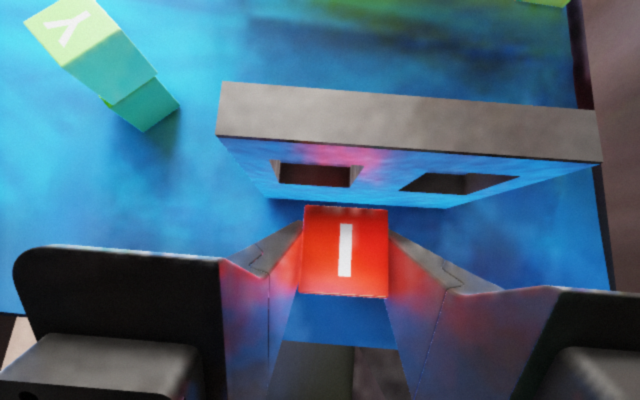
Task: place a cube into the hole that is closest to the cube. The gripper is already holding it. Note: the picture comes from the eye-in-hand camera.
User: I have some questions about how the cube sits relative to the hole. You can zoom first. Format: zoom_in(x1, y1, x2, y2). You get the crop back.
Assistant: zoom_in(170, 110, 420, 360)
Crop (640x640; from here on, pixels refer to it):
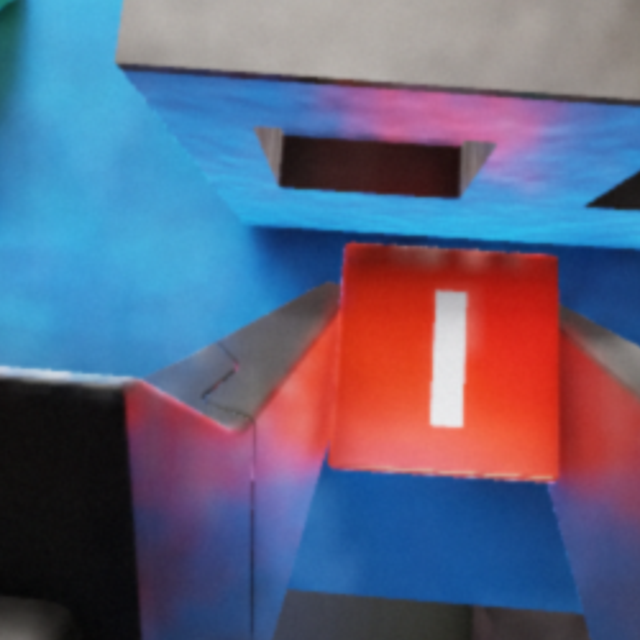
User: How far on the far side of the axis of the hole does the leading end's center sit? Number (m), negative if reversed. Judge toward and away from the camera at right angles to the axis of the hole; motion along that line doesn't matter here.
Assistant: 0.0004
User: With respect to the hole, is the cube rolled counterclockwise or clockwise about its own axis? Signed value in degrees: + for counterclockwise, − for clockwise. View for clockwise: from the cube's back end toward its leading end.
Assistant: 2
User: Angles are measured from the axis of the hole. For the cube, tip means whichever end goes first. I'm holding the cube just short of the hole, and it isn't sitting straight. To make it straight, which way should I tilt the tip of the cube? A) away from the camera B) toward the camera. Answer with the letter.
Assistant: B
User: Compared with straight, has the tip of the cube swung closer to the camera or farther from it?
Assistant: farther
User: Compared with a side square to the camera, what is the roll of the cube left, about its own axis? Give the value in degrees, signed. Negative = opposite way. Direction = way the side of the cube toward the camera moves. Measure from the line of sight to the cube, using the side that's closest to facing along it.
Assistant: -5
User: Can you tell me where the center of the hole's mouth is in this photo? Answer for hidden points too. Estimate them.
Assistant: (372, 168)
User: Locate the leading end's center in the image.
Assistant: (441, 266)
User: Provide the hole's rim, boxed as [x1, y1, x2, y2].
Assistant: [252, 125, 499, 199]
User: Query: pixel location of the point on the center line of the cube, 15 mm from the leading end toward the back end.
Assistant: (437, 361)
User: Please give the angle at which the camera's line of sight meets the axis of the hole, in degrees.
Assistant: 74
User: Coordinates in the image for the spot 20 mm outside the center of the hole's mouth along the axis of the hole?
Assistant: (365, 290)
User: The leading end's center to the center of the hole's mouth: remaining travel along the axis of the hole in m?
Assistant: 0.0155 m
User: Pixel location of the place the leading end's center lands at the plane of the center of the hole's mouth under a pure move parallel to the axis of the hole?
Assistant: (444, 172)
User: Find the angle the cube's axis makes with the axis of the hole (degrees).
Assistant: 2
